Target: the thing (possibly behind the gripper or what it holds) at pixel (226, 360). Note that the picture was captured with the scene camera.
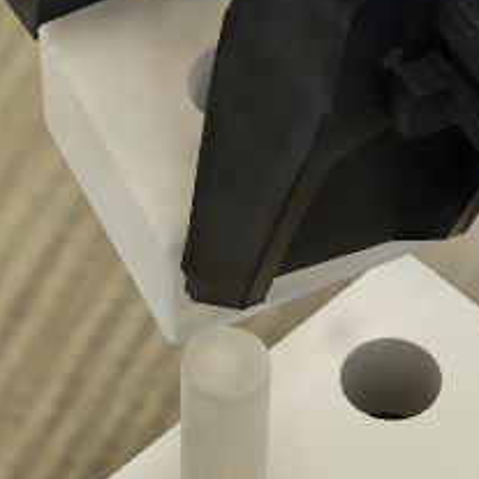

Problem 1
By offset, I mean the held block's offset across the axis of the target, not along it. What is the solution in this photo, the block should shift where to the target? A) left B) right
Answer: A
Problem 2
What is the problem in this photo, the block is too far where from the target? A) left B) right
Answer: B
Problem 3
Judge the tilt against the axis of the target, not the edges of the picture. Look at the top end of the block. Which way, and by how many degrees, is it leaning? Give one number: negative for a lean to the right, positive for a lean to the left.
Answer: +2°
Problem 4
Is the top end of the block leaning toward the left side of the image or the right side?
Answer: Left side
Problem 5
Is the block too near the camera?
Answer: Yes
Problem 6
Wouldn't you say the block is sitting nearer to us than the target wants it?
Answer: Yes
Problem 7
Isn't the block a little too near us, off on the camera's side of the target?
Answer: Yes
